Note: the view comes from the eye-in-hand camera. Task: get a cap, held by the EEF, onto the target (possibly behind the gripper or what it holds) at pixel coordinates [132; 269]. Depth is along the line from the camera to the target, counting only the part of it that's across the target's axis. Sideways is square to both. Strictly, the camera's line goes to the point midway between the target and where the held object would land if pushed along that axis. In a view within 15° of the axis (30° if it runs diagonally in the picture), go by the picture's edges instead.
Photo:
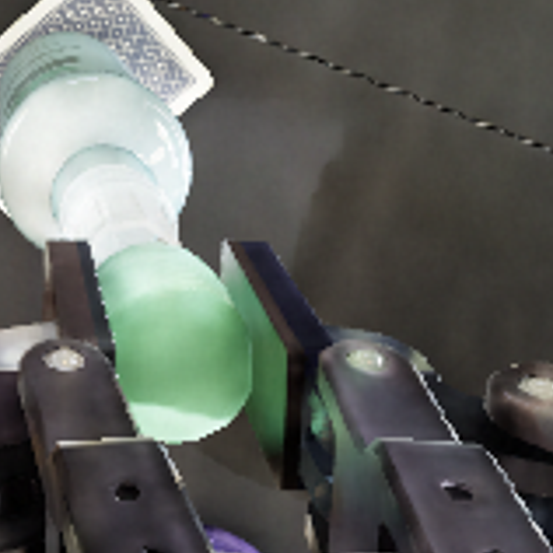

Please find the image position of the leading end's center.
(150, 310)
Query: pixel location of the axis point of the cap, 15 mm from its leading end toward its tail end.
(166, 346)
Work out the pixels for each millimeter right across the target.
5.3
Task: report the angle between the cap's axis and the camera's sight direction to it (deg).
23
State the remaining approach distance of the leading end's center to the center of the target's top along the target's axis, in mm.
14.3 mm
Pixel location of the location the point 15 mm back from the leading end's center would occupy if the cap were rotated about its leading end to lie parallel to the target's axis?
(166, 351)
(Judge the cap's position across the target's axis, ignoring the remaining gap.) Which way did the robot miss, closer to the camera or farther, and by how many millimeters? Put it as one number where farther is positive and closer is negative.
+2.0 mm
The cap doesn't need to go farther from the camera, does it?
No, it doesn't.
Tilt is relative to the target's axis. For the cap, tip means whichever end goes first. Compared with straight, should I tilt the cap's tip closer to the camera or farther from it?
Closer to the camera.
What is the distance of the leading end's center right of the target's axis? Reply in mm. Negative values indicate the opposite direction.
0.3
